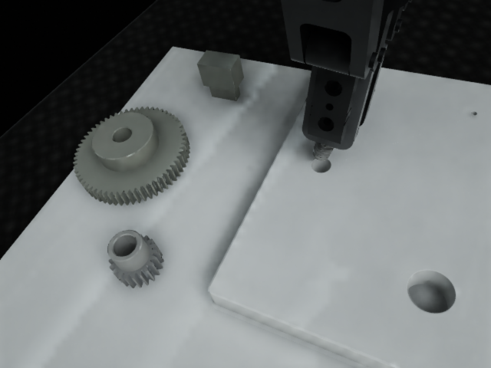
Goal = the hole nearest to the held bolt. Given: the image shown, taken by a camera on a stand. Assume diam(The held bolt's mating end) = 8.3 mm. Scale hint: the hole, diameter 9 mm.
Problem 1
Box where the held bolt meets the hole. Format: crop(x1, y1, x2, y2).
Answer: crop(270, 110, 370, 210)
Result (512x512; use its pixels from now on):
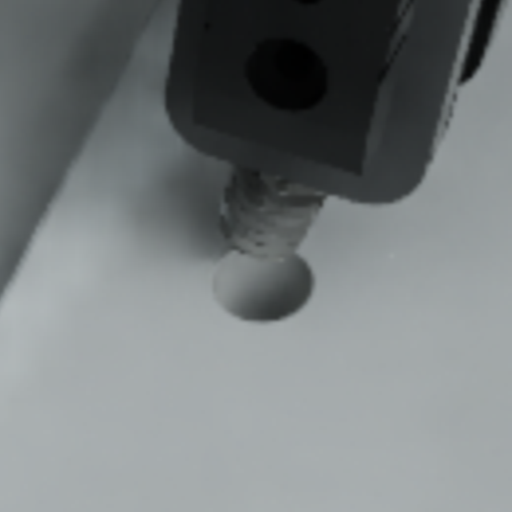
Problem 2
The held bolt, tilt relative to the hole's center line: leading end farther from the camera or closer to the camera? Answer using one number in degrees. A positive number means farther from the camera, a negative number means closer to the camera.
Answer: -7
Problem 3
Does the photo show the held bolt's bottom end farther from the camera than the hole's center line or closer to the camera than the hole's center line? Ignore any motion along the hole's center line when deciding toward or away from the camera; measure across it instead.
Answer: farther
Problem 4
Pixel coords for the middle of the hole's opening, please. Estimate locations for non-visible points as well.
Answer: [262, 281]
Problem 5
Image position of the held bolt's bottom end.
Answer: [255, 230]
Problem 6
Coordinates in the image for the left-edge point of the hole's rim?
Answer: [212, 283]
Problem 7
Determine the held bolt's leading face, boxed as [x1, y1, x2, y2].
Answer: [213, 198, 298, 264]
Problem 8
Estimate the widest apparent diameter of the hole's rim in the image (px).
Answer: 99 px
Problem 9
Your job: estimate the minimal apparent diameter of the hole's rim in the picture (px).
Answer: 76 px
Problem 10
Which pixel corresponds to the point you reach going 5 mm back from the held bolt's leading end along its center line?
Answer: [276, 192]
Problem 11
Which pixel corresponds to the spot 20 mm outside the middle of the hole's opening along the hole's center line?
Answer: [258, 136]
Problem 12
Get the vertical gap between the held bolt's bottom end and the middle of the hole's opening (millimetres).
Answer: 4.4 mm
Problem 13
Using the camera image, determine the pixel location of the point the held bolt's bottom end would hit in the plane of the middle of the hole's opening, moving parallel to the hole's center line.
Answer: [256, 260]
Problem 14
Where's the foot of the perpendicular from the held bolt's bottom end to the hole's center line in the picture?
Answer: [261, 251]
